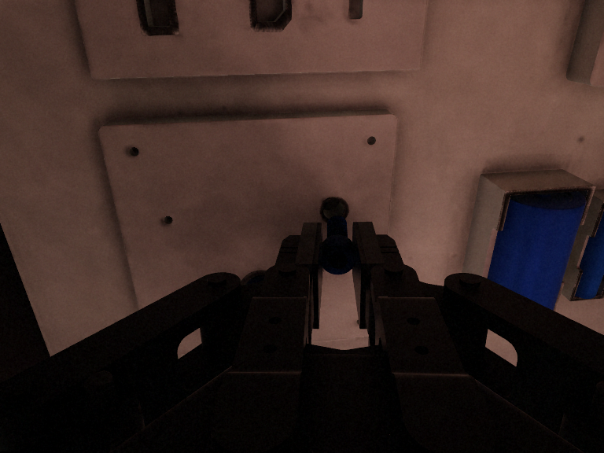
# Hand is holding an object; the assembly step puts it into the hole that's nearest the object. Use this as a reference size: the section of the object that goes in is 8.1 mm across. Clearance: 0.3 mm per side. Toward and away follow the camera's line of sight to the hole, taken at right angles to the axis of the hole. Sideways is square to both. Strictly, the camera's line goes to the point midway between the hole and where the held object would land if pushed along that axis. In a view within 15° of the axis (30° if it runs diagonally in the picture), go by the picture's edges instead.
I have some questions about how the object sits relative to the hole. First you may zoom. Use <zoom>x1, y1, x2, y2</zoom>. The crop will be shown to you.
<zoom>290, 170, 390, 270</zoom>
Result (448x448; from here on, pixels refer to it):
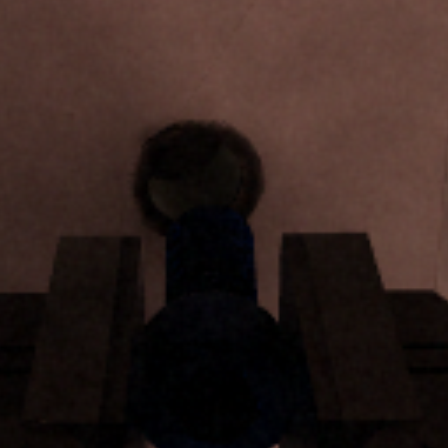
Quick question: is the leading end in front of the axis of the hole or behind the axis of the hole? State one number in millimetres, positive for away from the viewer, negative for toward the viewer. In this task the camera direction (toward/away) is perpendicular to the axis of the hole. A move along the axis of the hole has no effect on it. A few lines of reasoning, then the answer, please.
Leading end at x=209, y=241, hole at x=196, y=182
Gap along the axis ≈ 4.2 mm
Pushed straight in, it lands at x=200, y=221
Its miss has a component of 37.9 px away from the viewer
Scale that way ≈ 9.41 px/mm
Offset = 37.9 / 9.41 = 4.0 mm
So: 4.0
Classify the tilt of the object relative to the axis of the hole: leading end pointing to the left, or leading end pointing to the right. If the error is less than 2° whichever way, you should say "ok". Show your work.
Leading end at x=209, y=241
20 mm back along its center line: x=212, y=354
If it were straight, that would be at x=256, y=348
The difference has a component of 42.7 px to the left
At about 12.03 px/mm, that's 42.7 / 12.03 = 3.5 mm
Its tail end leans asin(3.5 / 20) = 10° that way, so its leading end points to the right
So: Right
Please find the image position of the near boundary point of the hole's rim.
x=178, y=143
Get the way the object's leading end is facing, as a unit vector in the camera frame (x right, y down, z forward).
[0.06, -0.48, 0.88]
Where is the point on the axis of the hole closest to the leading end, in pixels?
x=204, y=201
